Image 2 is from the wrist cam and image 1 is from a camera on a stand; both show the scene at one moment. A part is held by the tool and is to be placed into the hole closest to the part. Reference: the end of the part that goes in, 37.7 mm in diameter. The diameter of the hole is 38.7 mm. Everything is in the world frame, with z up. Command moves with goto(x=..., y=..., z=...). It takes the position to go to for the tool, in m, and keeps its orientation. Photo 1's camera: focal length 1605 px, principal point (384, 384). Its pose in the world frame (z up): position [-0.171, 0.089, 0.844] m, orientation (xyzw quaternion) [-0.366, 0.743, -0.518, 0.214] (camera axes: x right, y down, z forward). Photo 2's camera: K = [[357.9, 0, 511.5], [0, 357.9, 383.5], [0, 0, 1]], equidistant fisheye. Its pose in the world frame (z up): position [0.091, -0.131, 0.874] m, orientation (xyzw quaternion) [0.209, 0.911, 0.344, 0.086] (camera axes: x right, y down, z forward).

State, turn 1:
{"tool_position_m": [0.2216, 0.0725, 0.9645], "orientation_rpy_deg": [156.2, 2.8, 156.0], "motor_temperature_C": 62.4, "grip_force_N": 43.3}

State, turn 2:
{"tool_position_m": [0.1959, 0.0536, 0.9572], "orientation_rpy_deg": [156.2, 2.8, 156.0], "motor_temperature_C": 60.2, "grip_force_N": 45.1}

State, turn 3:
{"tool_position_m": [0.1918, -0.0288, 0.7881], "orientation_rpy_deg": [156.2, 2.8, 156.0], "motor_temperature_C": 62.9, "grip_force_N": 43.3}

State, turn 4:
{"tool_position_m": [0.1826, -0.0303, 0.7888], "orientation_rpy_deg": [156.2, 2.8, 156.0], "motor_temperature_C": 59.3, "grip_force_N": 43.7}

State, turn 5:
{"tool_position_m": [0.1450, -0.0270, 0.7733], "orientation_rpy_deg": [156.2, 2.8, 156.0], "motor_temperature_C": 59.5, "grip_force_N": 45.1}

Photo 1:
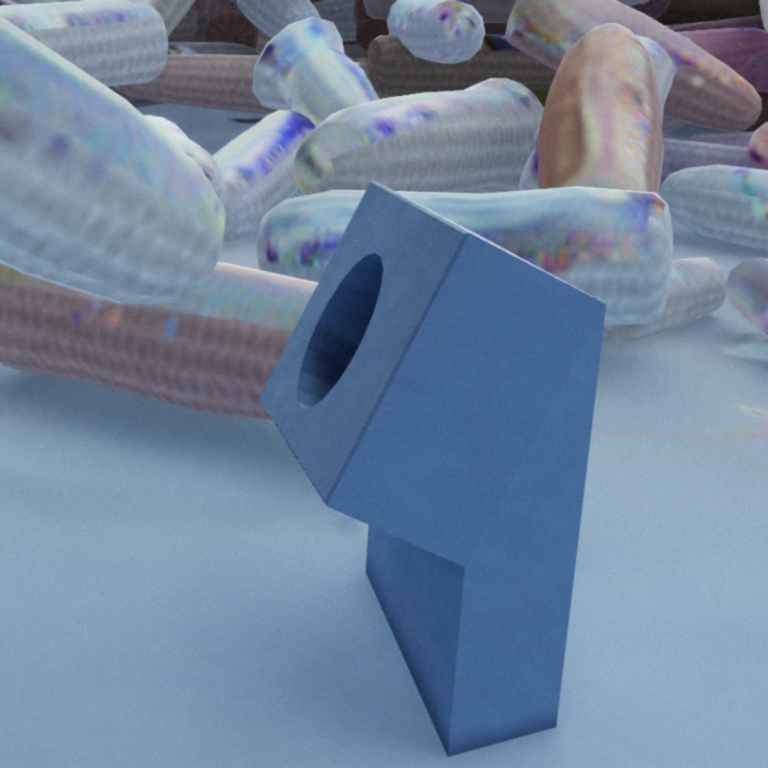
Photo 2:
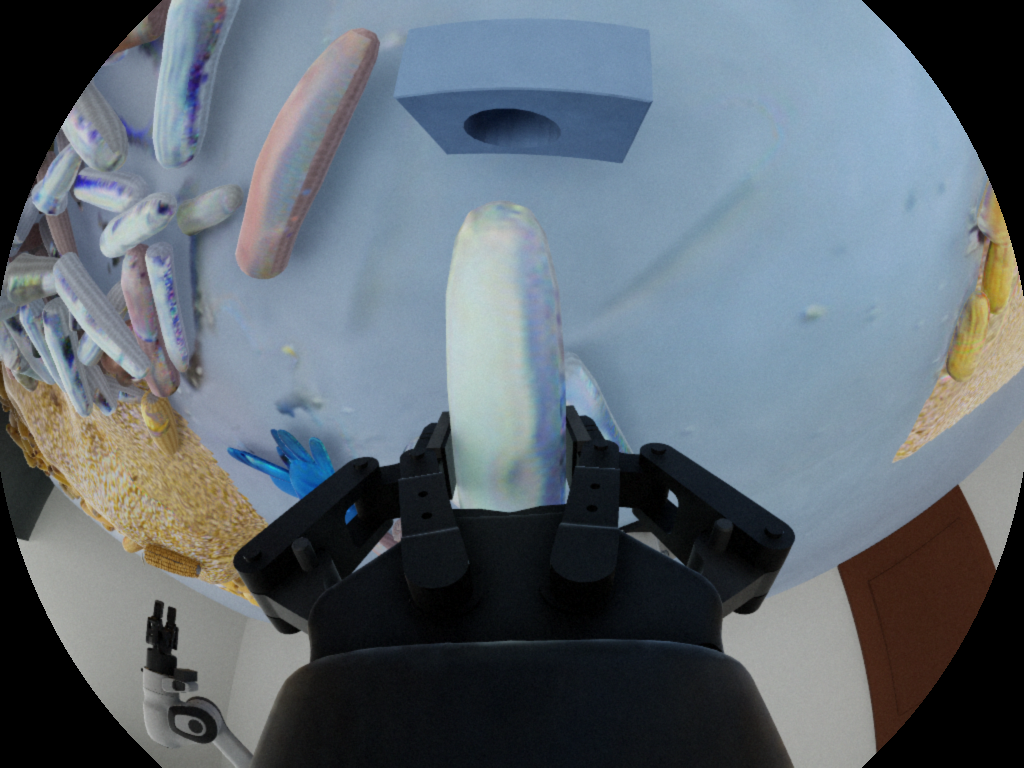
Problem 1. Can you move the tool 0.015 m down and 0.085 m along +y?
goto(x=0.1450, y=0.0580, z=0.7583)
